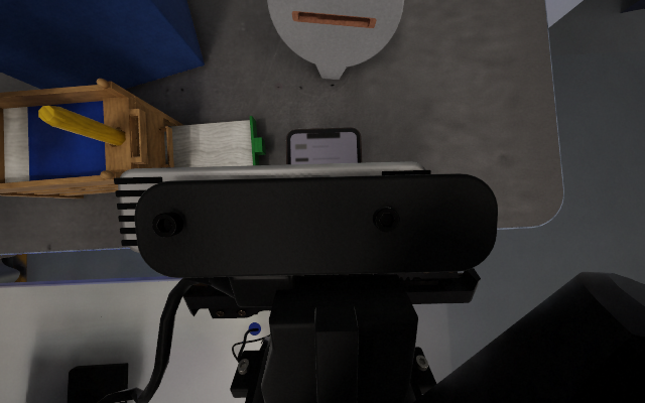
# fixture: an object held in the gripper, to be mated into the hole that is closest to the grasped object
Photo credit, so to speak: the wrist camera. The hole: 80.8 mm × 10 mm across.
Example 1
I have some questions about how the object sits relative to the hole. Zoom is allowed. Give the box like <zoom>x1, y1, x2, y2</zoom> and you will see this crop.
<zoom>200, 0, 450, 250</zoom>
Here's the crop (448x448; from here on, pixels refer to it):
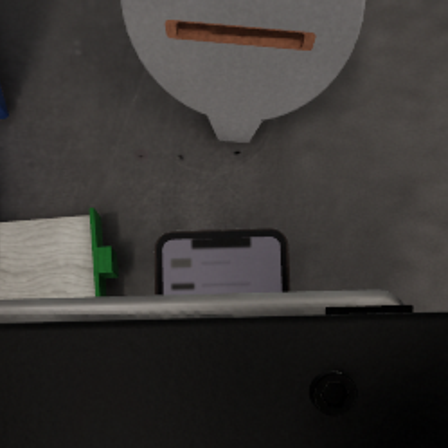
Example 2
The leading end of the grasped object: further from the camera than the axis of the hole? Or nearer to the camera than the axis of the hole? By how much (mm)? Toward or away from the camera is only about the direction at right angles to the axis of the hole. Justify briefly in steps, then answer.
Leading end at (220, 231), hole at (239, 35)
Gap along the axis ≈ 127.4 mm
Pushed straight in, it lands at (239, 28)
Its miss has a component of 7.5 px nearer to the camera
Scale that way ≈ 1.64 px/mm
Offset = 7.5 / 1.64 = 4.6 mm
=> nearer, 4.6 mm
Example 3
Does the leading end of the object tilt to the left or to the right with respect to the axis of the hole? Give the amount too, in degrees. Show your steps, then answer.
Leading end at (220, 231)
30 mm back along its center line: (222, 281)
If it were straight, that would be at (216, 281)
The difference has a component of 5.8 px to the right
At about 1.67 px/mm, that's 5.8 / 1.67 = 3.5 mm
Its tail end leans asin(3.5 / 30) = 7° that way, so its leading end points to the left
=> left, 7 degrees
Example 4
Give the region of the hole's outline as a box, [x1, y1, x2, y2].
[176, 22, 304, 48]
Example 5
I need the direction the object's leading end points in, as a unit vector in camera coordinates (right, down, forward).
[-0.03, -1.00, 0.05]
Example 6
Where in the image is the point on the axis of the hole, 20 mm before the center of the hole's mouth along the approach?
(237, 66)
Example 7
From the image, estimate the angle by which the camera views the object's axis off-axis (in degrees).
66 degrees
